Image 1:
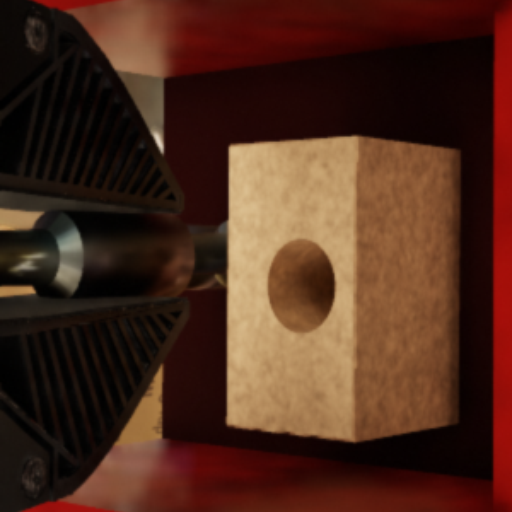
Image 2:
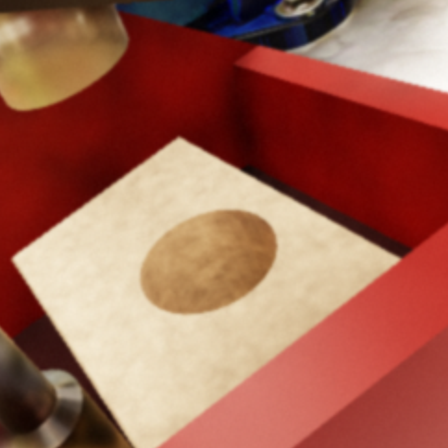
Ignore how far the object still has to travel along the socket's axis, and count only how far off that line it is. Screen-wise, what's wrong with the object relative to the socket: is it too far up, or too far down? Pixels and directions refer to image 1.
It's too far up on the screen.

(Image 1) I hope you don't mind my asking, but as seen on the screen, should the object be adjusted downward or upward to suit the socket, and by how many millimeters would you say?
Downward, 6 mm

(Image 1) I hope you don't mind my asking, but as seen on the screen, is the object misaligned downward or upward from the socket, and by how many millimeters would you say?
Upward, 6 mm

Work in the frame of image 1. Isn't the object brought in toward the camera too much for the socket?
No

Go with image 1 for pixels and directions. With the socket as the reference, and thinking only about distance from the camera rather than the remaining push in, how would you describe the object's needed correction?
Closer to the camera
